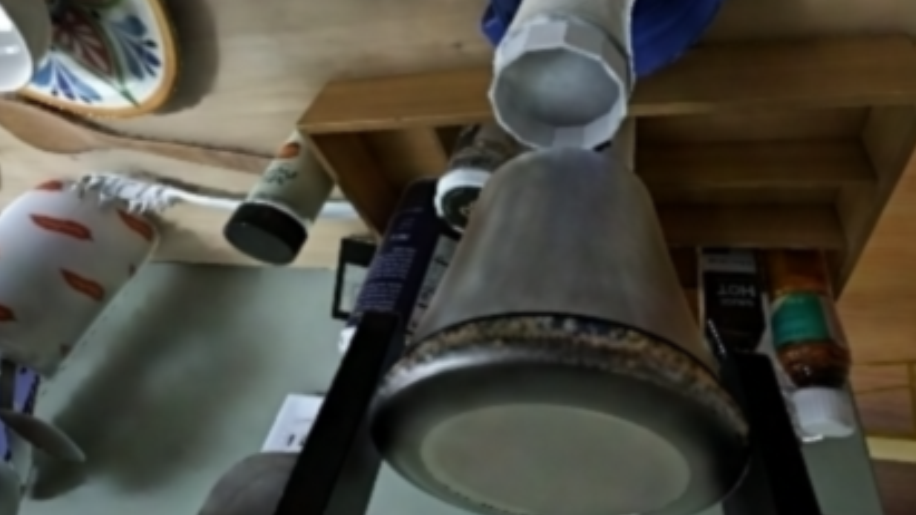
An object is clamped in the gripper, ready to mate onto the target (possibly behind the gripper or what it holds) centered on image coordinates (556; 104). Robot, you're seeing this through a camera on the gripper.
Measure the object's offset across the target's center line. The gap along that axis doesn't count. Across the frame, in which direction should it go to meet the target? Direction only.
left
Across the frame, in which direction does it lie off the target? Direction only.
right
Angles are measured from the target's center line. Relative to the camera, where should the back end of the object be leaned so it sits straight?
Away from the camera
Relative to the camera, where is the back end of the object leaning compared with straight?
Toward the camera
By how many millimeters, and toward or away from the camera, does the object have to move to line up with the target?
7 mm toward the camera.
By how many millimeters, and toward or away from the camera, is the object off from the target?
7 mm away from the camera.
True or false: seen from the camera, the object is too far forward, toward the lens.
False
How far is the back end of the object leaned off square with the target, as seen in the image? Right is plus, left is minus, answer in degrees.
4°
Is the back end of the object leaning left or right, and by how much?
Right, 4°
